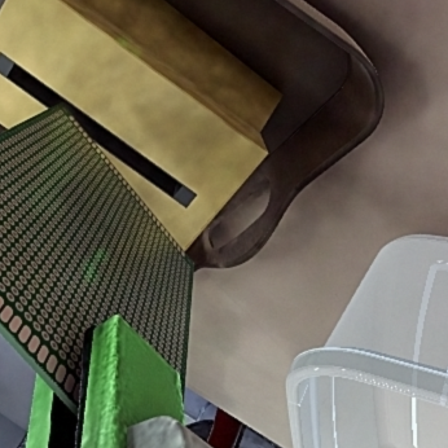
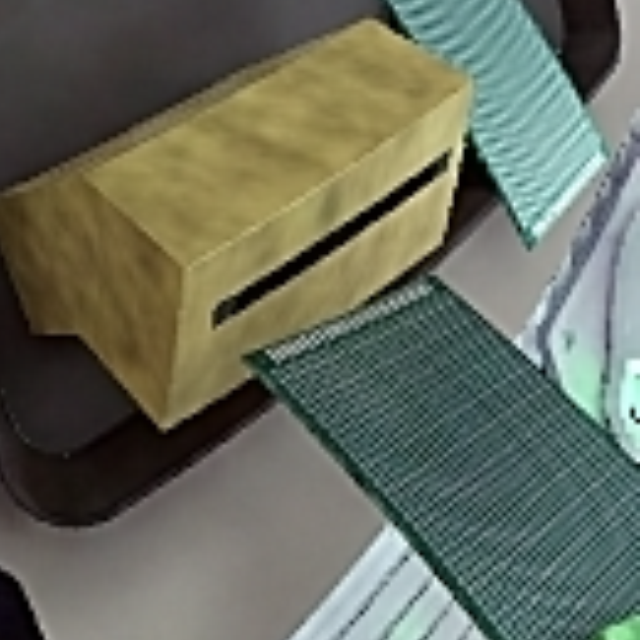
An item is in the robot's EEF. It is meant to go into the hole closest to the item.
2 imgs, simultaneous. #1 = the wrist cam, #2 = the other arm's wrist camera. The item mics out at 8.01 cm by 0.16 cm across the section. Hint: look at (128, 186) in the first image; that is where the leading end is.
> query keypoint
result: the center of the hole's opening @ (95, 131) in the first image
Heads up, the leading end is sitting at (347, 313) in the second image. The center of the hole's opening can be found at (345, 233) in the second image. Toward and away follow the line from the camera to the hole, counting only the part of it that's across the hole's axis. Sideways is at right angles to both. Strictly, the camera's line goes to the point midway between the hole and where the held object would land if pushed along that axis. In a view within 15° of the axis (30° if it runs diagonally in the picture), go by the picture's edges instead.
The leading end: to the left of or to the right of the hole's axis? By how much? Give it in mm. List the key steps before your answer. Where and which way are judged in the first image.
Leading end at (128, 186), hole at (95, 131)
Gap along the axis ≈ 22.8 mm
Pushed straight in, it lands at (136, 171)
Its miss has a component of 41.3 px to the right
Scale that way ≈ 2.37 px/mm
Offset = 41.3 / 2.37 = 17.4 mm
Answer: 17.4 mm right
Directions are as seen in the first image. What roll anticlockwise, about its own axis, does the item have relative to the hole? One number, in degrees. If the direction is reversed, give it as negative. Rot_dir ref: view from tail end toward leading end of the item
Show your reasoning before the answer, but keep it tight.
Across its leading end, its midline runs from (60, 103) to (192, 264)
Matched to the hole, that would run from (42, 124) to (212, 247)
So it's rolled about 15° clockwise
Answer: -15
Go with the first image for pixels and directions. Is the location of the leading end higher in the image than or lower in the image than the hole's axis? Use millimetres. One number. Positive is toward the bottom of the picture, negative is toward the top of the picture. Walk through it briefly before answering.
Leading end at (128, 186), hole at (95, 131)
Gap along the axis ≈ 22.8 mm
Pushed straight in, it lands at (136, 171)
Its miss has a component of 37.8 px toward the bottom of the picture
Scale that way ≈ 2.37 px/mm
Offset = 37.8 / 2.37 = 15.9 mm
Answer: 15.9
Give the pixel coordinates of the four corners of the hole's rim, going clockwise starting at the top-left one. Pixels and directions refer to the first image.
(14, 63), (182, 185), (173, 197), (6, 77)
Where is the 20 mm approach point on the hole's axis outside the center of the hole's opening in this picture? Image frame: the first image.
(84, 141)
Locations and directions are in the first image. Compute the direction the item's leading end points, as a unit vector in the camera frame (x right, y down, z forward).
[0.19, -0.35, 0.92]
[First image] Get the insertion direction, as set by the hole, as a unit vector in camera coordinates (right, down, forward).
[0.19, -0.36, 0.91]
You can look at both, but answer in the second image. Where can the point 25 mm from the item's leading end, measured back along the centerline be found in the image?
(416, 377)
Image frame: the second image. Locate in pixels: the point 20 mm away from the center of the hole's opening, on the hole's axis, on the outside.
(396, 275)
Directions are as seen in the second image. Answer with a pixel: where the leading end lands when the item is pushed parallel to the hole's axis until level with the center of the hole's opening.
(288, 261)
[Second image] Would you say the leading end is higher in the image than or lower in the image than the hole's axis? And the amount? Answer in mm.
14.6 mm lower
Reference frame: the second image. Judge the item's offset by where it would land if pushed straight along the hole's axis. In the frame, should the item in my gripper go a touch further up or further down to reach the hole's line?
up
